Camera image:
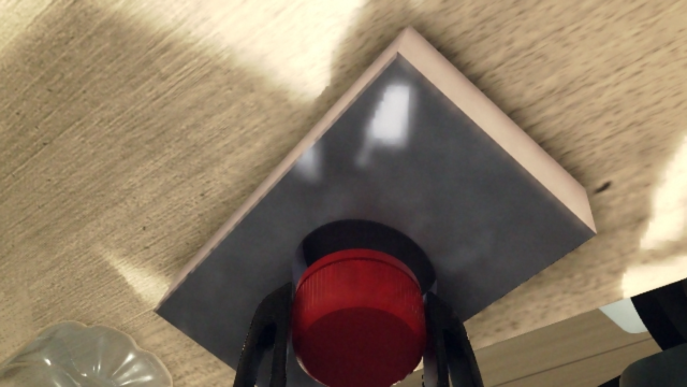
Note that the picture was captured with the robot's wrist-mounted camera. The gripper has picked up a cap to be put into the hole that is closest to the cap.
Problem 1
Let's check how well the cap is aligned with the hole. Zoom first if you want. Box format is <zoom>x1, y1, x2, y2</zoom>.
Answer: <zoom>200, 97, 490, 387</zoom>
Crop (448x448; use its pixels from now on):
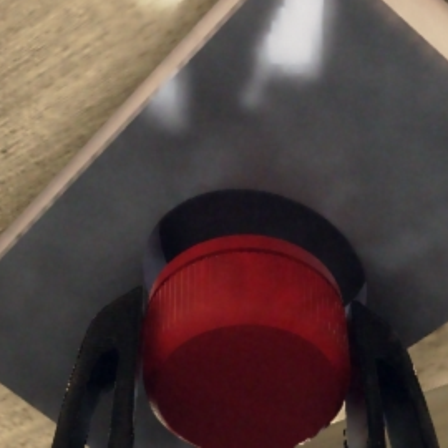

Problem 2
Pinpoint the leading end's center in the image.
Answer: (245, 312)

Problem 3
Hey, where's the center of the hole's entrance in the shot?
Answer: (252, 284)

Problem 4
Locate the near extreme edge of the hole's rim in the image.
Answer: (277, 194)

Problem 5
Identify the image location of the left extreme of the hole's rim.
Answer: (144, 252)

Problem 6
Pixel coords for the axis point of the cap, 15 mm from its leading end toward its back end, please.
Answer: (246, 383)

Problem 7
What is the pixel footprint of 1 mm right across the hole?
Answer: 6.2

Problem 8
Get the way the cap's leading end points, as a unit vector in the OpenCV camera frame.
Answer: [0.01, -0.52, 0.85]

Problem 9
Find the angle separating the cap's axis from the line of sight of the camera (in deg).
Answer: 41.5 deg

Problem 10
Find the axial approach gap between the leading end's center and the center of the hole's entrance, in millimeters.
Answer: 5.0 mm

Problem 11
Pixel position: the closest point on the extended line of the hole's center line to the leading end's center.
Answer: (246, 304)

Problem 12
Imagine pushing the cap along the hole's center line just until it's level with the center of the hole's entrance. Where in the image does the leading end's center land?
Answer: (250, 292)

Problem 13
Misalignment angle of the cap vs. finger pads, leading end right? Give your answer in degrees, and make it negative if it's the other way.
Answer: 0.5

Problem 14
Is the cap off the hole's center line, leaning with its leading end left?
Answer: yes

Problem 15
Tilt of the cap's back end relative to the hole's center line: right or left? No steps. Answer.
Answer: right

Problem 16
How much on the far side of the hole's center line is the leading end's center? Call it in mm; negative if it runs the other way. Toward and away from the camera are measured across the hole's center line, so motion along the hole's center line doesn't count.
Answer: 1.8

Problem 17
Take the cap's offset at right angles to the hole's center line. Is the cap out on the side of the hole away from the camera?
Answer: Yes
